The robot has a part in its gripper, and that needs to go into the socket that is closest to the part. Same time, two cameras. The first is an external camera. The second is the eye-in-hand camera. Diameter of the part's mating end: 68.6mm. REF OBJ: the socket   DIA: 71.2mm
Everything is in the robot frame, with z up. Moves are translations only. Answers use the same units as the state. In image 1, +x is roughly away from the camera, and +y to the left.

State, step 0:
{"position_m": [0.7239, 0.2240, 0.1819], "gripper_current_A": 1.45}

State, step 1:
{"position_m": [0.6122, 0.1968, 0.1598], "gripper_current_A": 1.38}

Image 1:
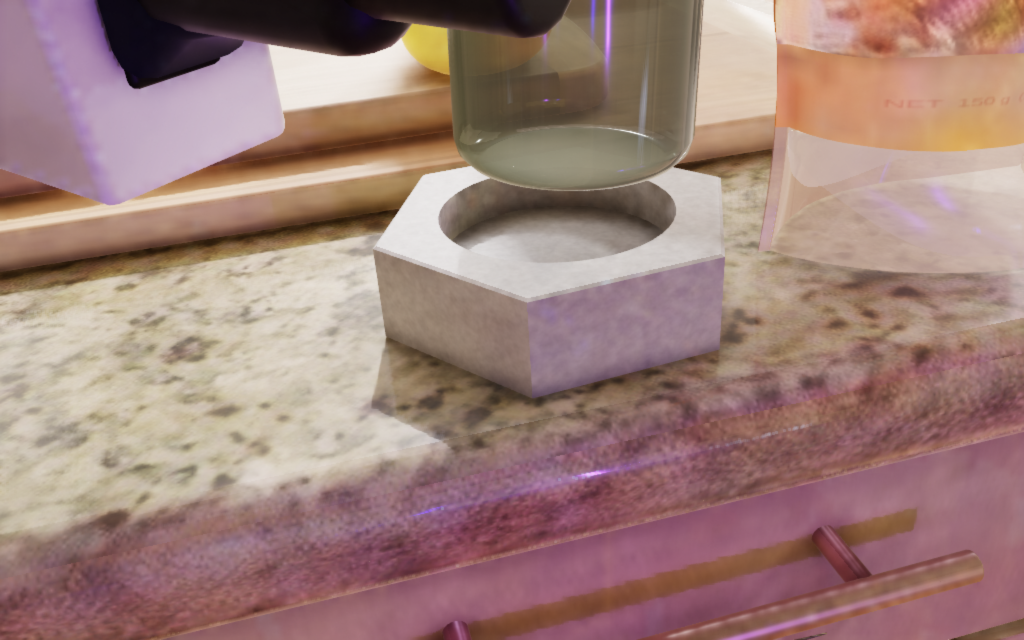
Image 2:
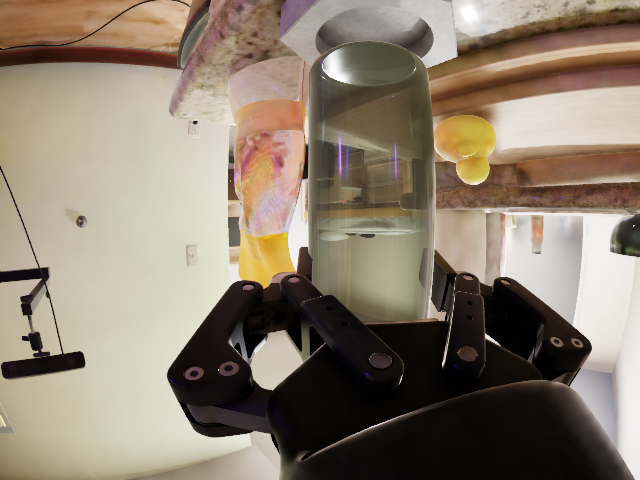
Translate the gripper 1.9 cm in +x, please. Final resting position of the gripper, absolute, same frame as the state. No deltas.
[0.6312, 0.1968, 0.1598]

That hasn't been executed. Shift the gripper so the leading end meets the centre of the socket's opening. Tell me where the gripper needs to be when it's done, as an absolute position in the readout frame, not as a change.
[0.6135, 0.2022, 0.1429]

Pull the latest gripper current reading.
1.38 A
